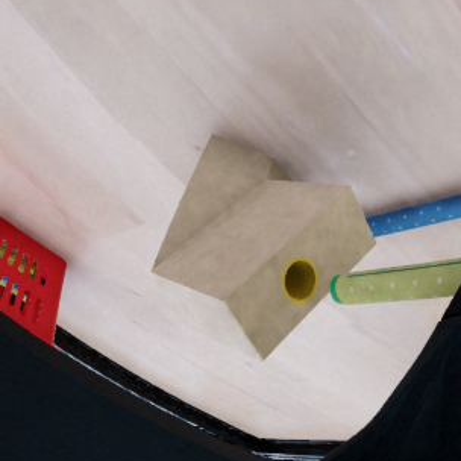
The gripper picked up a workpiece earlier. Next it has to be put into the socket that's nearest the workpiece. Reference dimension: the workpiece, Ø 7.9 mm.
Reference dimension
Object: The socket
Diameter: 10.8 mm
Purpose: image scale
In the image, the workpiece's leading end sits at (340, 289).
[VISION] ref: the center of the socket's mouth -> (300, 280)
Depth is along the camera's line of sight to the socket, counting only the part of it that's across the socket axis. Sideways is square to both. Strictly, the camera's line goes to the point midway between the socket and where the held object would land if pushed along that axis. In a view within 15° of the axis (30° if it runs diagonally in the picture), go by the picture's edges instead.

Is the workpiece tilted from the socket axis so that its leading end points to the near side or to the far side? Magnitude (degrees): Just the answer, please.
Far side, 4°

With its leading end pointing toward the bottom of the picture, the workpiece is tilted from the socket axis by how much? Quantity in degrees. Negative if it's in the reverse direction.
11

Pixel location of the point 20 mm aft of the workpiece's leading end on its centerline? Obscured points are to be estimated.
(395, 284)

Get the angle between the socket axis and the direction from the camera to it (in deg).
39°

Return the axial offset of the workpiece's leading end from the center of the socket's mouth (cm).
1.65 cm

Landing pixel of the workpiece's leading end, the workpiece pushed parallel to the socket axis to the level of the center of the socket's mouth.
(300, 279)

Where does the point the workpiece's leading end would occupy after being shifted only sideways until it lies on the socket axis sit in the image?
(340, 290)
